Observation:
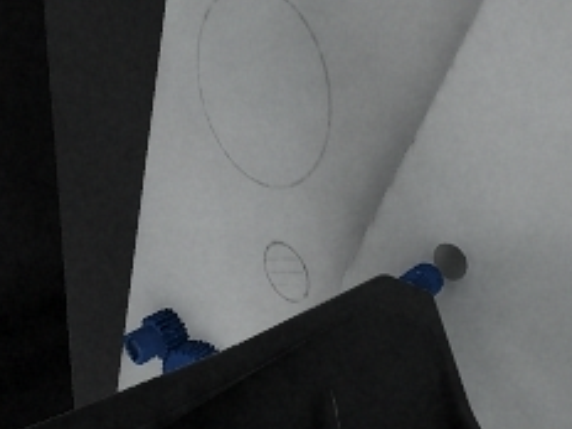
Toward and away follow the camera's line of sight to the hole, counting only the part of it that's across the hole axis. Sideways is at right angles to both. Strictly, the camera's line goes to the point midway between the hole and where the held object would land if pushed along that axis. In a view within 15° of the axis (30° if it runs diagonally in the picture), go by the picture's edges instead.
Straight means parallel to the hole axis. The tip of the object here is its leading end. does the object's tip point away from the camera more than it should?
yes

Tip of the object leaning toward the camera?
No

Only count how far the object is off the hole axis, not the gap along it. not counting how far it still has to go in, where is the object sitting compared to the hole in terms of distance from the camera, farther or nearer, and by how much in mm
farther, 6.2 mm

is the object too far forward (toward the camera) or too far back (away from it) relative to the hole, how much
too far back, 6.2 mm
